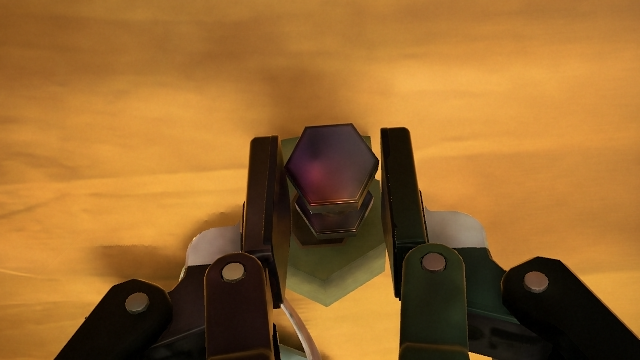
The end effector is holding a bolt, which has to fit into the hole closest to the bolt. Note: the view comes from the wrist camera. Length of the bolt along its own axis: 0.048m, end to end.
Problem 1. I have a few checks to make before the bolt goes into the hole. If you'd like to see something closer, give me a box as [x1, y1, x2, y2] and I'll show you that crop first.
[200, 30, 510, 340]
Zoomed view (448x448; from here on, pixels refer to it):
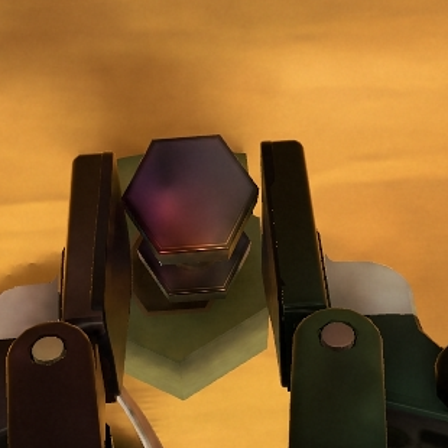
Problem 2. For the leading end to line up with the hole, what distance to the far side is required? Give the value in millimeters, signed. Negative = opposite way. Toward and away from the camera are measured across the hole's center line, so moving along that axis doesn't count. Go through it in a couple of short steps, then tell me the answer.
Leading end at (194, 255), hole at (174, 266)
Gap along the axis ≈ 3.3 mm
Pushed straight in, it lands at (195, 263)
Its miss has a component of 1.6 px to the far side
Scale that way ≈ 4.14 px/mm
Offset = 1.6 / 4.14 = 0.4 mm
Answer: -0.4
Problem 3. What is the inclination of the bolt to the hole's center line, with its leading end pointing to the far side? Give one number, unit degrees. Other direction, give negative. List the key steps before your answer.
If it were straight, the bolt would be seen about 30° from end-on
It's seen about 12° from end-on
Its rear end leans 30 - 12 = 18° to the near side, so its leading end points to the far side
Answer: +18
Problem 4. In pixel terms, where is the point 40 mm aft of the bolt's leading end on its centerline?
(191, 205)
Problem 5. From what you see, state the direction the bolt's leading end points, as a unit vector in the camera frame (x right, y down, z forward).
[0.04, 0.25, 0.97]
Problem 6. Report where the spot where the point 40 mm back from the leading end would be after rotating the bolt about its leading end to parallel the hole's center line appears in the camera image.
(186, 141)
